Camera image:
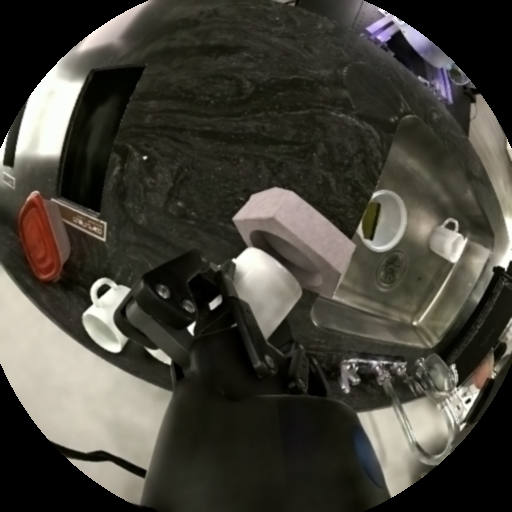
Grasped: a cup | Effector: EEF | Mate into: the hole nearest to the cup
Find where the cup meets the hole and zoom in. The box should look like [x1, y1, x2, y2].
[220, 190, 360, 330]
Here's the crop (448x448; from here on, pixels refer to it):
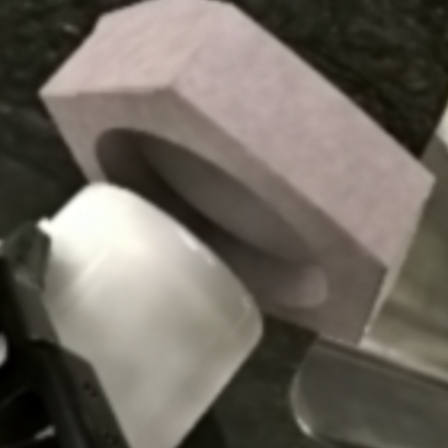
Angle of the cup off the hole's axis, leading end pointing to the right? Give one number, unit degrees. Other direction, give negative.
5
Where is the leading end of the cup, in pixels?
(173, 261)
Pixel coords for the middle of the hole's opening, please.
(205, 225)
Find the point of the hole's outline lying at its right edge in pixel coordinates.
(315, 305)
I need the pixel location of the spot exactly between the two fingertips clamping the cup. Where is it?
(103, 332)
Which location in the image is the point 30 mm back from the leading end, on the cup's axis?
(105, 339)
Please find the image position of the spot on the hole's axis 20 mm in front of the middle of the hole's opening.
(159, 289)
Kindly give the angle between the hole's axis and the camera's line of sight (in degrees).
71°
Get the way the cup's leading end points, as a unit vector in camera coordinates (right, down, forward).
[0.66, -0.71, 0.26]
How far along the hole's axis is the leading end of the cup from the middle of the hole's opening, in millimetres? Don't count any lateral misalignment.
5.6 mm
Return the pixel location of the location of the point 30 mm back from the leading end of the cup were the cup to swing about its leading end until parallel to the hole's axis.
(111, 345)
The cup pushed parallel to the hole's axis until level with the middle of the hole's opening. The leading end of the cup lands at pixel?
(184, 246)
